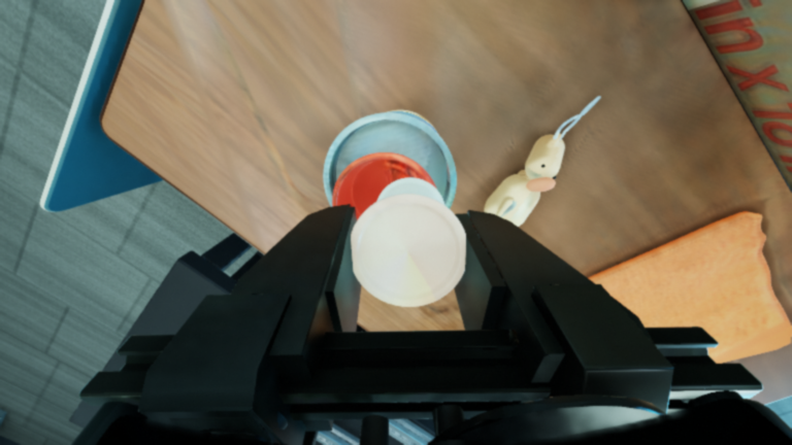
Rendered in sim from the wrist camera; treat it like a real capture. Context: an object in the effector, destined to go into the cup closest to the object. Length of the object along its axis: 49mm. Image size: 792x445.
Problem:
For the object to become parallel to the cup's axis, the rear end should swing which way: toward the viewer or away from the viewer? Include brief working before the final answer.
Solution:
If it were straight, the object would be seen about 22° from end-on
It's seen about 12° from end-on
Its rear end leans 22 - 12 = 10° toward the viewer, so its leading end points away from the viewer
Answer: Away
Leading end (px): x=410, y=212
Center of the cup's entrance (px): x=385, y=208
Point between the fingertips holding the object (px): x=405, y=229
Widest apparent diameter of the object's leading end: 70 px
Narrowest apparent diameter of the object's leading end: 68 px
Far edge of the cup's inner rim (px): x=377, y=249
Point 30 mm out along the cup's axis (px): x=374, y=240
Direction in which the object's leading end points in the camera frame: [0.06, -0.24, 0.97]
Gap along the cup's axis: 4.3 mm
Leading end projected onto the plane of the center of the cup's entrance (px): x=410, y=208
